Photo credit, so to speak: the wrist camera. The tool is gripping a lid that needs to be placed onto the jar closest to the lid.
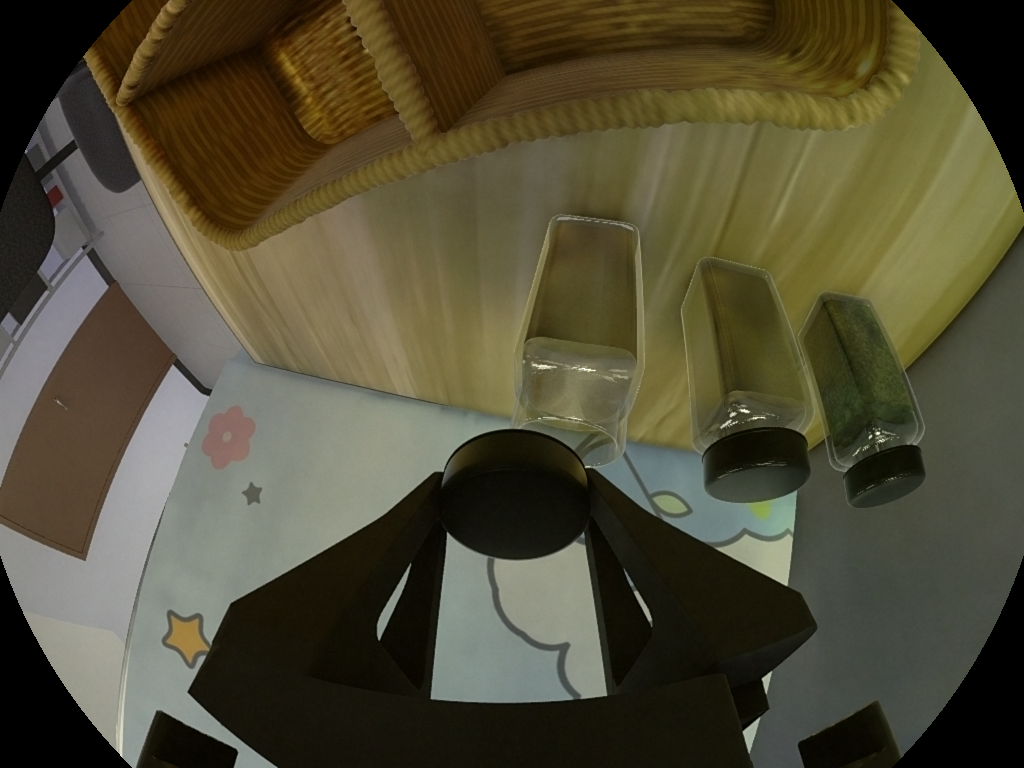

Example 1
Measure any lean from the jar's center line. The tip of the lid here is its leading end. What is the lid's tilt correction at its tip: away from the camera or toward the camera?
The tip needs 28° toward the camera.

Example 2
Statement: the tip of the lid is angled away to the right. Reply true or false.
false

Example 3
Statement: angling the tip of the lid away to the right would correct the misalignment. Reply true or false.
true

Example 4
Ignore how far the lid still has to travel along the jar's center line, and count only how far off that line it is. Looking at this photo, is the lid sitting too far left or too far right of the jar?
It's sitting too far left.

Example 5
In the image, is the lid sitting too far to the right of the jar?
No
